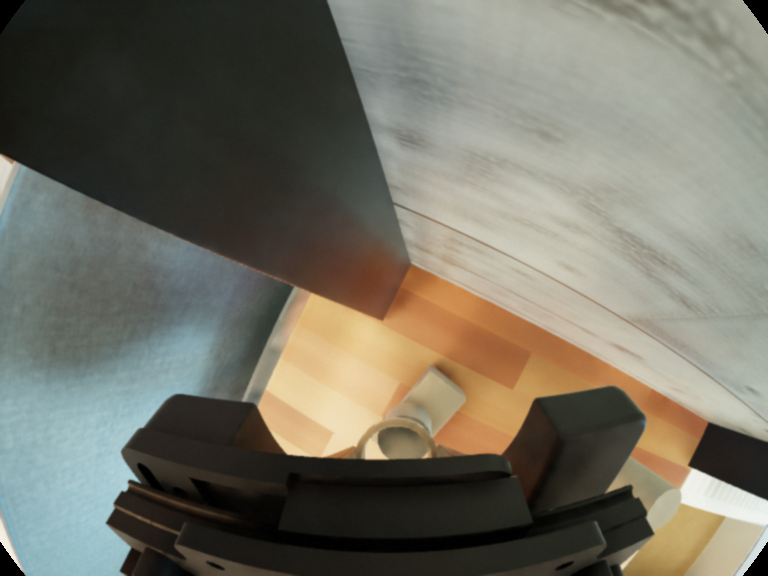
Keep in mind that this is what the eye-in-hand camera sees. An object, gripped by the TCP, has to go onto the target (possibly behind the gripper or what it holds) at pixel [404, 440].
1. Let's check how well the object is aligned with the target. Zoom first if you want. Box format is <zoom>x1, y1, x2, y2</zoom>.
<zoom>350, 400, 470, 520</zoom>
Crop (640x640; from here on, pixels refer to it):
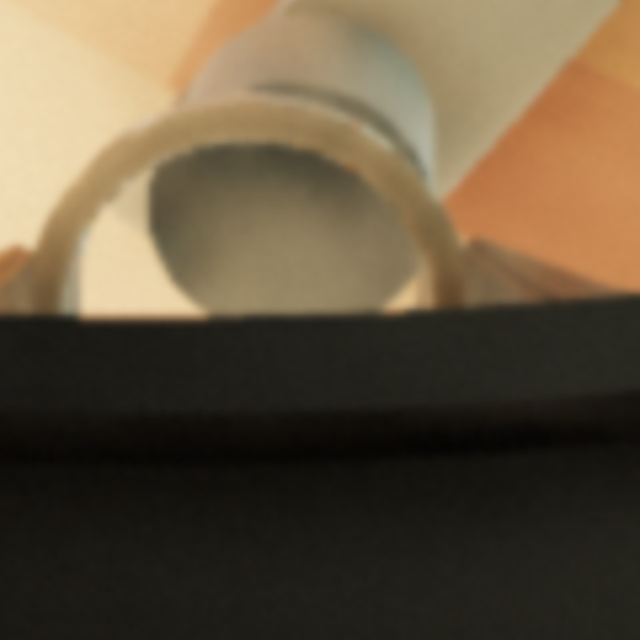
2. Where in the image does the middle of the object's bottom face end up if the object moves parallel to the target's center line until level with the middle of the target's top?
[254, 267]
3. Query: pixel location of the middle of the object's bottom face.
[248, 288]
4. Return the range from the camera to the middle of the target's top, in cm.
17.5 cm
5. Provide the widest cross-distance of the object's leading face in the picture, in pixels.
410 px
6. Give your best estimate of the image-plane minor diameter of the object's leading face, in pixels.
383 px
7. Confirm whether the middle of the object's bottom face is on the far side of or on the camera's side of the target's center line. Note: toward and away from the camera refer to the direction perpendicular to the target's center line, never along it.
Far side
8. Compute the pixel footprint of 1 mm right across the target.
10.0
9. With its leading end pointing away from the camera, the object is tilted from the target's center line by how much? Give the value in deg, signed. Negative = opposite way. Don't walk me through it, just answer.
+15
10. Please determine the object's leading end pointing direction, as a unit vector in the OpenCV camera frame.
[0.04, 0.34, 0.94]
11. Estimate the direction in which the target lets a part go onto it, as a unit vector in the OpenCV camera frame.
[0.14, 0.10, 0.98]
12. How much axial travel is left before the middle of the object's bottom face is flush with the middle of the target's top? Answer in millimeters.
5.4 mm
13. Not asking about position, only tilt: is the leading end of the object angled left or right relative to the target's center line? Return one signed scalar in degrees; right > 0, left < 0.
-3
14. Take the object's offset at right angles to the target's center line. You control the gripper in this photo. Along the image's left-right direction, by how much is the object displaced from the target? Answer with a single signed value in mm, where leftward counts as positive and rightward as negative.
+2.1 mm
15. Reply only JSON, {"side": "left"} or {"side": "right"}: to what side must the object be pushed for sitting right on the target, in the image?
{"side": "right"}
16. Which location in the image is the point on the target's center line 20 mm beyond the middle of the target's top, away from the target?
[270, 296]
